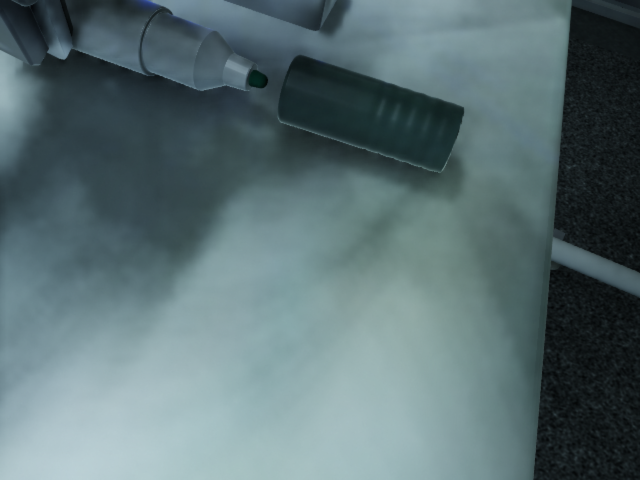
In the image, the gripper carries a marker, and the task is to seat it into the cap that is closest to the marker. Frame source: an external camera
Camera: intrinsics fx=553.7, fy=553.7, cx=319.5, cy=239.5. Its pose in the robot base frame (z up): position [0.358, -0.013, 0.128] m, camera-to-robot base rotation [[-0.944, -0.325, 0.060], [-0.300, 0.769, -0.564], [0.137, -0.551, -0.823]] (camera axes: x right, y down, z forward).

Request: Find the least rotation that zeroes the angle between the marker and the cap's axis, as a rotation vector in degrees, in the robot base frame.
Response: [0, -1, 5]

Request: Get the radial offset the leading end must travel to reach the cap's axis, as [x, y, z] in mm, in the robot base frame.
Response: [0.0, -1.8, -1.1]

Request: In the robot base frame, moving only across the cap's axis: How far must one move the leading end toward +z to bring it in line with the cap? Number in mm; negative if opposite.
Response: -1.1

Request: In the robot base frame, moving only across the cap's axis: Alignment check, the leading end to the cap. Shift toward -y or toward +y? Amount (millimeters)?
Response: 1.8 mm -y
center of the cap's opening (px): [288, 88]
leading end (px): [266, 83]
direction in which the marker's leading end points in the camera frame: [0.92, 0.38, -0.13]
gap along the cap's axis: 5.2 mm
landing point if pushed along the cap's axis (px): [286, 89]
